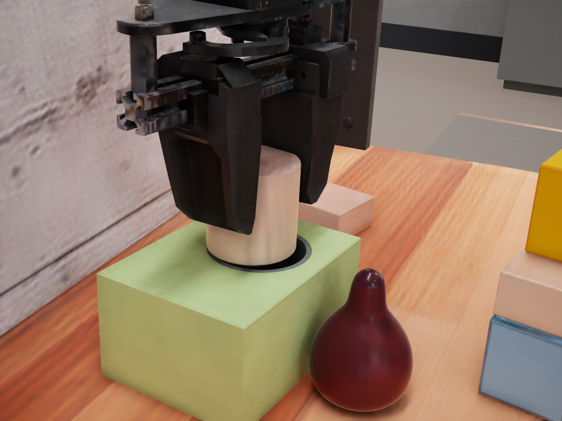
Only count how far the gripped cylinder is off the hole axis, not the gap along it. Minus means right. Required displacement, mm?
-3 mm
